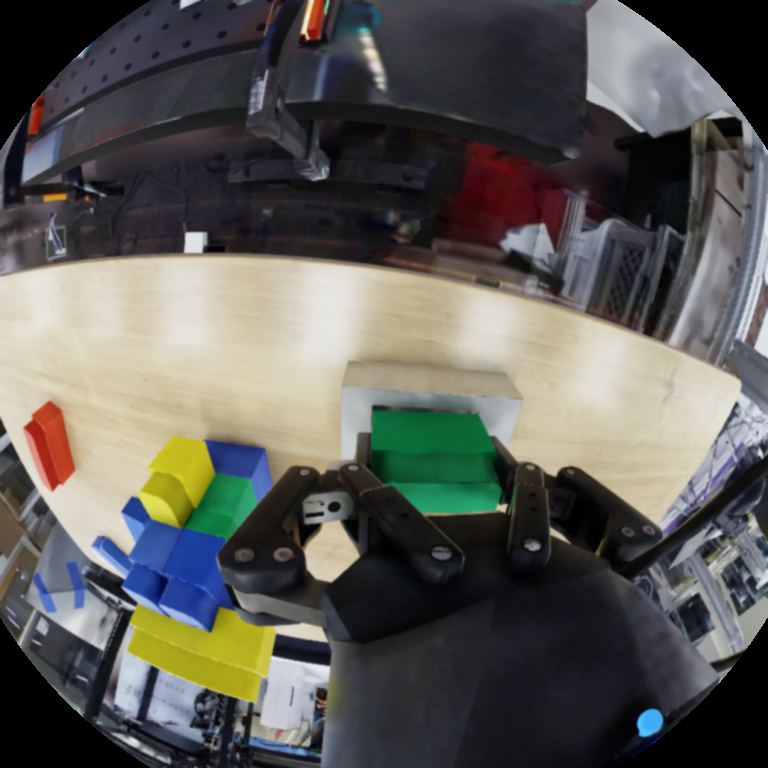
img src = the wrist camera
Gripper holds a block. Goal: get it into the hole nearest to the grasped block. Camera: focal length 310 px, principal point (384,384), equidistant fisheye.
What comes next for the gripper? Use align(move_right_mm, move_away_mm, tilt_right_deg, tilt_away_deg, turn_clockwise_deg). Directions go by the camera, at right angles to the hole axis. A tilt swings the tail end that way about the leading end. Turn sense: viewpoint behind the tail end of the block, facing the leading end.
align(-0.2, 1.8, -1, 3, 1)
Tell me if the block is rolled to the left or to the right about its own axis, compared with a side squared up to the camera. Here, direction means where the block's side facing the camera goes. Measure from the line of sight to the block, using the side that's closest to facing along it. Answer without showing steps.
Right
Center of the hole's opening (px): (423,431)
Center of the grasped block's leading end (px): (424,434)
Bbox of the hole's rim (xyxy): [369, 404, 480, 453]
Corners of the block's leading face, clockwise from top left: (373,409), (479,413), (469,455), (371,453)
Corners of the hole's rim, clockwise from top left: (372,404), (480,411), (468,453), (369,449)
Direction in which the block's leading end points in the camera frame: [0.01, -0.42, 0.91]
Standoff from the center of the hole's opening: 5.6 mm
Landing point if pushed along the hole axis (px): (423,429)
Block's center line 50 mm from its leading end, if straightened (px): (434,496)
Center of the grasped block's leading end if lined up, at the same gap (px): (424,436)
